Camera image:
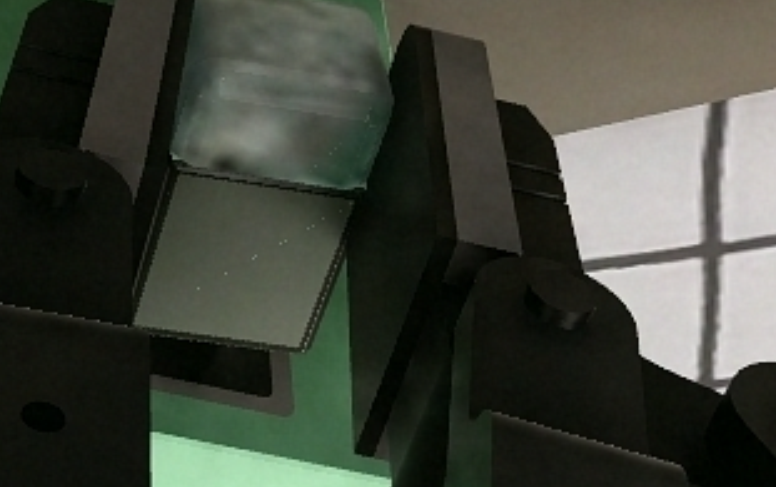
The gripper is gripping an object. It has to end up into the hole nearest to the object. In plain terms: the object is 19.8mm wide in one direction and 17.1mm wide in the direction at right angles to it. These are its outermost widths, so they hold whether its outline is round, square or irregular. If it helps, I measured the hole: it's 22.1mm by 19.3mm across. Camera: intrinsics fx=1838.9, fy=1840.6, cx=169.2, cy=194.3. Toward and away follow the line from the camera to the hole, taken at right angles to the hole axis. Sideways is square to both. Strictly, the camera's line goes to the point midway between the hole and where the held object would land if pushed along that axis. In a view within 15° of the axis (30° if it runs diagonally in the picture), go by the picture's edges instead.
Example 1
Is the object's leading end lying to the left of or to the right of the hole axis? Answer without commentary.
right

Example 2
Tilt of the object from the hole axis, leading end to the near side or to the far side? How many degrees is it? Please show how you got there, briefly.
If it were straight, the object would be seen about 46° from end-on
It's seen about 50° from end-on
Its back end leans 50 - 46 = 4° to the far side, so its leading end points to the near side
Answer: near side, 4°

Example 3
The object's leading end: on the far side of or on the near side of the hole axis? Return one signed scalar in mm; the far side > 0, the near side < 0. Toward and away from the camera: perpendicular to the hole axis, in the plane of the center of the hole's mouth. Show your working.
Leading end at (207, 289), hole at (169, 305)
Gap along the axis ≈ 6.0 mm
Pushed straight in, it lands at (186, 326)
Its miss has a component of 10.1 px to the near side
Scale that way ≈ 6.85 px/mm
Offset = 10.1 / 6.85 = 1.5 mm
Answer: -1.5

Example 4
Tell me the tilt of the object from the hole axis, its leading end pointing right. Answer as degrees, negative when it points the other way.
+9

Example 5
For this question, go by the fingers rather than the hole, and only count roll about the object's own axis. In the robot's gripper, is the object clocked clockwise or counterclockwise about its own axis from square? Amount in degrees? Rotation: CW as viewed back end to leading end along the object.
counterclockwise, 9°

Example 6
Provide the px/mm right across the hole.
9.6
